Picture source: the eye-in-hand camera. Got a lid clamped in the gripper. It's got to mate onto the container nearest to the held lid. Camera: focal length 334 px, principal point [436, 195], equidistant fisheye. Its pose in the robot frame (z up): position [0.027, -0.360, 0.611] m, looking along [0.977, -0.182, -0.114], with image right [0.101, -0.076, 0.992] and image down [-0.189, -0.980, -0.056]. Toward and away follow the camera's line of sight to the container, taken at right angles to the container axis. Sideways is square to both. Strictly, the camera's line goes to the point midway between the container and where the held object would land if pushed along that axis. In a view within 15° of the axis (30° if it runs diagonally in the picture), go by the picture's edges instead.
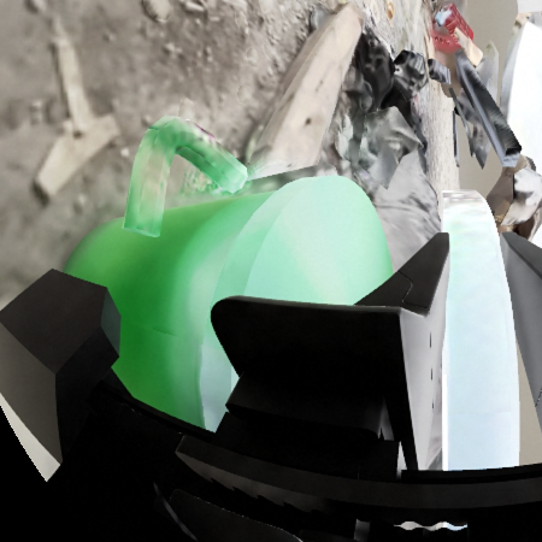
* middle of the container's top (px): [356, 364]
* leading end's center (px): [443, 383]
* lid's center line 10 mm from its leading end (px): [461, 383]
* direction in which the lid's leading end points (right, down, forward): [-1.00, 0.01, 0.01]
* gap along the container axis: 43.1 mm
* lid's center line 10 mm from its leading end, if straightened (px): [461, 383]
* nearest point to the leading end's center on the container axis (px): [438, 368]
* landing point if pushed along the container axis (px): [369, 380]

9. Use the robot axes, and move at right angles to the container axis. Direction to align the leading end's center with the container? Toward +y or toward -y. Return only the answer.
+y

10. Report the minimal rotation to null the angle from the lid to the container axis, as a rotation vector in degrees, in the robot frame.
[-4, -5, 0]

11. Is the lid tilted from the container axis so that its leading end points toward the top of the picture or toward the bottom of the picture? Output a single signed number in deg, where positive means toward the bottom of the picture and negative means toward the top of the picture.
1

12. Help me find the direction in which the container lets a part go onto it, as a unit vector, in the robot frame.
[0.00, 0.00, -1.00]

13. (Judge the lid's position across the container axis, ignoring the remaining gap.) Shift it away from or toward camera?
Toward

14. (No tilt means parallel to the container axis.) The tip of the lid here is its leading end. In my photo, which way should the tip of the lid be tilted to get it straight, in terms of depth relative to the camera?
Away from the camera
